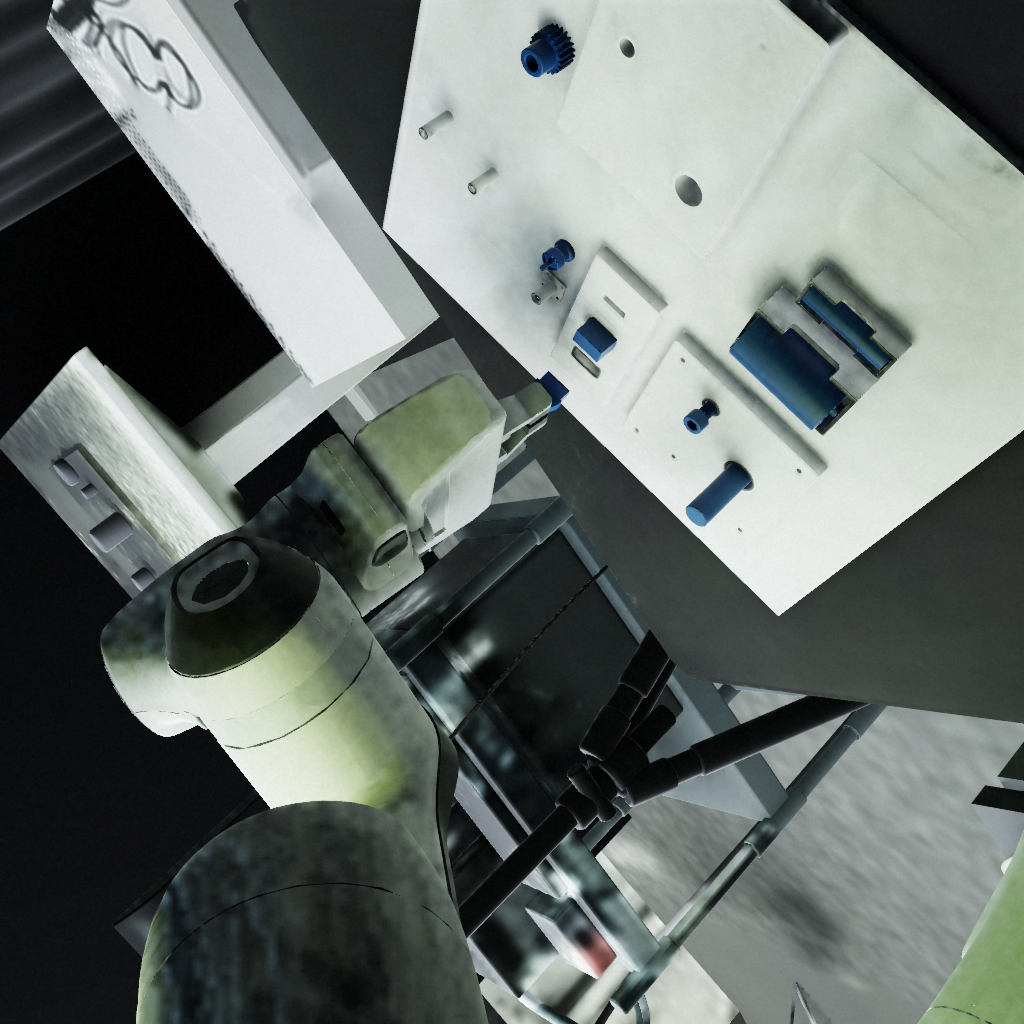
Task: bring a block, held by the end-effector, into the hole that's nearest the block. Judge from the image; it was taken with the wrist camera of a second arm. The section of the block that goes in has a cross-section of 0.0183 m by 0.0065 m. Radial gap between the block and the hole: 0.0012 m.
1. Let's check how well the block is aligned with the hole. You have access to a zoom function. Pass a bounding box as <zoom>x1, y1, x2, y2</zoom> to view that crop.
<zoom>520, 310, 620, 410</zoom>
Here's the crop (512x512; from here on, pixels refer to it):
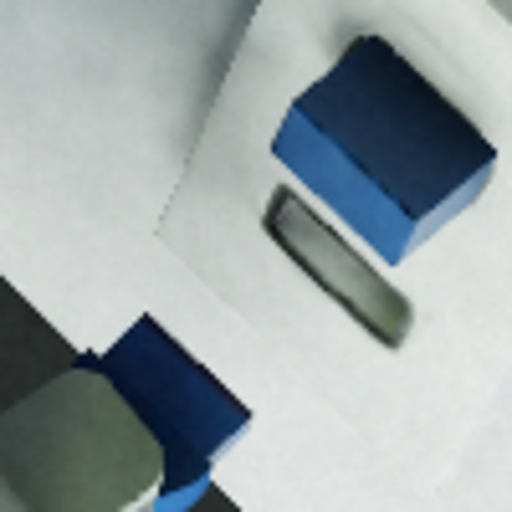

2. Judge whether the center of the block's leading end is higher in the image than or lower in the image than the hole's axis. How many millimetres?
higher, 1.3 mm

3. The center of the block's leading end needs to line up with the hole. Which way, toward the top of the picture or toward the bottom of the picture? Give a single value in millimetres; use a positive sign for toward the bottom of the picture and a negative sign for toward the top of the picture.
1.3

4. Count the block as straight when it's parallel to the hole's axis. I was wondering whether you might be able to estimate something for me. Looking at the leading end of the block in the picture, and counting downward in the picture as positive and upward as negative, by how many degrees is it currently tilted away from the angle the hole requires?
-3.5°

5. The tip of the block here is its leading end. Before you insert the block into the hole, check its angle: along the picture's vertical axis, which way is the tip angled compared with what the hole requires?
Up

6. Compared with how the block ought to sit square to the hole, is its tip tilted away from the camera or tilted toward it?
Toward it

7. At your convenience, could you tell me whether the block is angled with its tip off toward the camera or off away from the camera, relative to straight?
Toward

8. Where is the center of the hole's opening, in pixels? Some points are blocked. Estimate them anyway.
(337, 268)

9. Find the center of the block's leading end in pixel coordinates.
(198, 371)

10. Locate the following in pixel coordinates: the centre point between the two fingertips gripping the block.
(128, 459)

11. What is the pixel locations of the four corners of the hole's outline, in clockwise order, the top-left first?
(286, 192), (407, 309), (388, 343), (269, 228)

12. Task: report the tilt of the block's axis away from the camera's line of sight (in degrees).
72.0°

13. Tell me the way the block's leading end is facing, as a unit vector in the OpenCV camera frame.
[0.70, -0.68, 0.21]

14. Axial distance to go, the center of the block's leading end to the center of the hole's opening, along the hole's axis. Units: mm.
23.0 mm

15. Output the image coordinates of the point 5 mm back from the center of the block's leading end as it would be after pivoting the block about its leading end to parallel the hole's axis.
(170, 394)

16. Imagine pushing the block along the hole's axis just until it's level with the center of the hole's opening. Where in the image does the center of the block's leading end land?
(324, 266)
